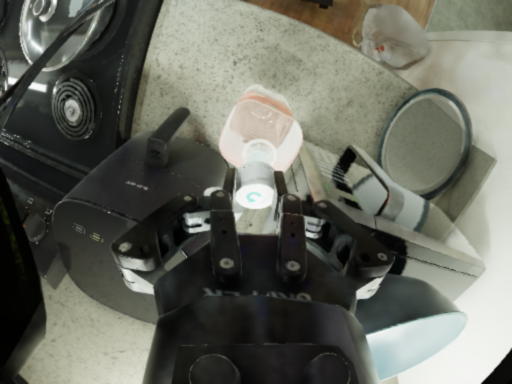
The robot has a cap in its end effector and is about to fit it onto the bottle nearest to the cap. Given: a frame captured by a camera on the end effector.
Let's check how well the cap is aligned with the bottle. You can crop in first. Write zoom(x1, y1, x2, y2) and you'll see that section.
zoom(200, 120, 300, 220)
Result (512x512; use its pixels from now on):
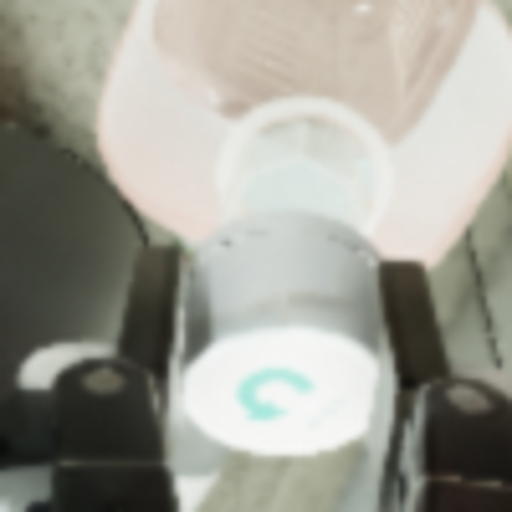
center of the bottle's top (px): (294, 224)
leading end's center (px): (287, 281)
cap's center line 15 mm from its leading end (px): (286, 355)
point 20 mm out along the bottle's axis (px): (289, 277)
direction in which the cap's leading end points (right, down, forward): [0.01, -0.76, 0.65]
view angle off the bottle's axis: 24°
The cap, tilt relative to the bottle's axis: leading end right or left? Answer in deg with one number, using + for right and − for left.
-3
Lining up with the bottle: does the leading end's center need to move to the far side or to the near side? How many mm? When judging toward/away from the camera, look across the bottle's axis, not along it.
0.7 mm to the near side
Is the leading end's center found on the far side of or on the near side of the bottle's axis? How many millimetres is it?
0.7 mm to the far side
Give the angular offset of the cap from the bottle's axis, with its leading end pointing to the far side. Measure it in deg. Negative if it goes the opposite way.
-19
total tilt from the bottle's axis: 19°
